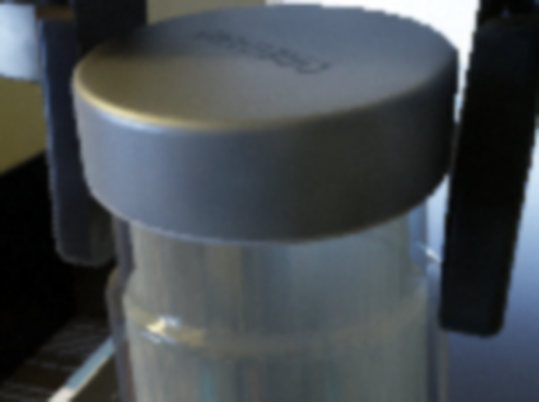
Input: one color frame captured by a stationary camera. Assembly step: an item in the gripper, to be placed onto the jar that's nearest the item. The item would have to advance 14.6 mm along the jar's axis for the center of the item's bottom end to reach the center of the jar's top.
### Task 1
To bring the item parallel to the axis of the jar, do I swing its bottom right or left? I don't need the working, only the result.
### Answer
right
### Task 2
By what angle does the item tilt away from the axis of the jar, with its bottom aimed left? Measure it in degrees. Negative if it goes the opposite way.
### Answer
2
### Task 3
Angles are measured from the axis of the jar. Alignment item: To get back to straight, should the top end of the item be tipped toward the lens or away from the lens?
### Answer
The top end should be tipped 10° away from the lens.
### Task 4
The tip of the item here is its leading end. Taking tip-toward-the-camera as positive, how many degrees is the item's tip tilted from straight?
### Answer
-10 degrees
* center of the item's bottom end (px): [258, 154]
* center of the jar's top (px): [266, 260]
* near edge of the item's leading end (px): [264, 248]
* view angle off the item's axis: 65°
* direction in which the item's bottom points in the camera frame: [0.12, 0.88, 0.46]
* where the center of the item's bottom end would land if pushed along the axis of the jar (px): [266, 259]
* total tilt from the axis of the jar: 10°
